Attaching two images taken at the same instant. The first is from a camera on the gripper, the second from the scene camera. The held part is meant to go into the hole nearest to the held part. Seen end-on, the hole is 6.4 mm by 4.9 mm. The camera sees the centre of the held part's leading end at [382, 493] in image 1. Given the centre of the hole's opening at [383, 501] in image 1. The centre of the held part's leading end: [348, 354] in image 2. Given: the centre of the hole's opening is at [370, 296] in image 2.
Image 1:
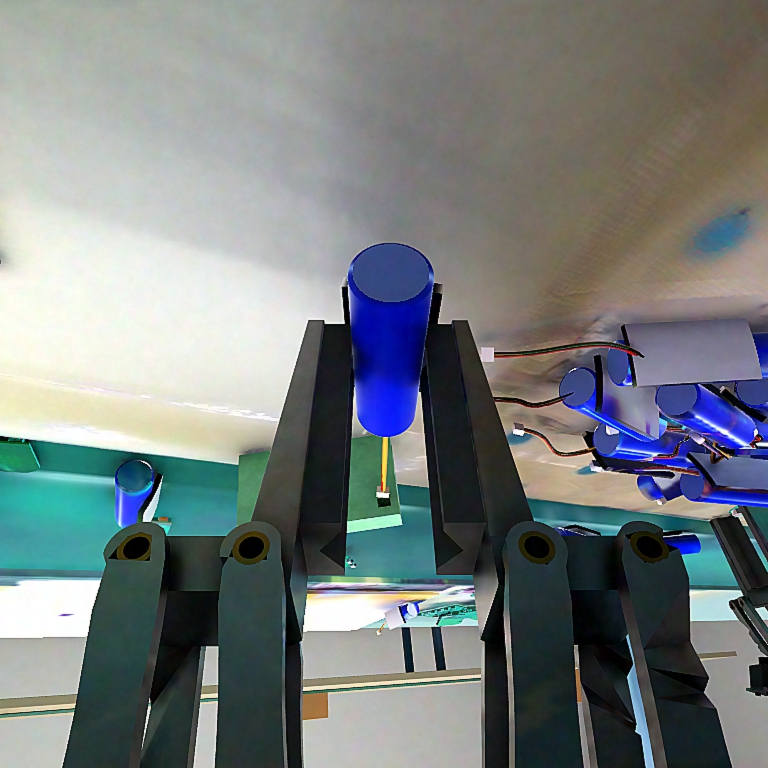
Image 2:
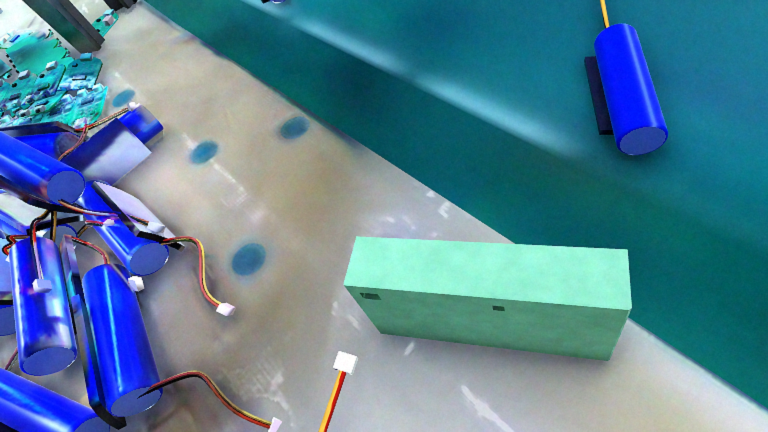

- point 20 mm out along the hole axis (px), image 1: [379, 487]
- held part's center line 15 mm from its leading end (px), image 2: [330, 405]
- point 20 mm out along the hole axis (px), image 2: [355, 358]
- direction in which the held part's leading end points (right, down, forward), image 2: [0.31, -0.81, 0.49]
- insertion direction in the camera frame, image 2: [0.20, -0.84, 0.51]
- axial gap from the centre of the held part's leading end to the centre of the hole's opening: 20 mm
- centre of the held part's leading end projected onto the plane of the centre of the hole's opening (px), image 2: [364, 292]
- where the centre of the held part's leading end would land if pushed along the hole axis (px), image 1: [387, 507]
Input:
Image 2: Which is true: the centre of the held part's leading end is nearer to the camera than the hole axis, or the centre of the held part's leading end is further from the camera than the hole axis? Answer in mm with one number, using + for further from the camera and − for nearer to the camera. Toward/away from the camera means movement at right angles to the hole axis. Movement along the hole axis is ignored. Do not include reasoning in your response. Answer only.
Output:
-3
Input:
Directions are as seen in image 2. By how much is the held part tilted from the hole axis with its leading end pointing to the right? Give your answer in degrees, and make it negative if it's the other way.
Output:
+6
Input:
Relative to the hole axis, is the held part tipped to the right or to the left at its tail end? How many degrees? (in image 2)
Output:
left, 6°
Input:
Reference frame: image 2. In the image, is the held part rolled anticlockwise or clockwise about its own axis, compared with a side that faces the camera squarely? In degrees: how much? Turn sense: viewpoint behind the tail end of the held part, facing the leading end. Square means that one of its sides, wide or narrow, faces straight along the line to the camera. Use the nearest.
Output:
anticlockwise, 14°
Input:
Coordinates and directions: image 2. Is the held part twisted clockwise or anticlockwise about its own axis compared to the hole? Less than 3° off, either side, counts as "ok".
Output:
clockwise
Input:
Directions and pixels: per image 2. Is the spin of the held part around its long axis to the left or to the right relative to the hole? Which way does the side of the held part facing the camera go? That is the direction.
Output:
right
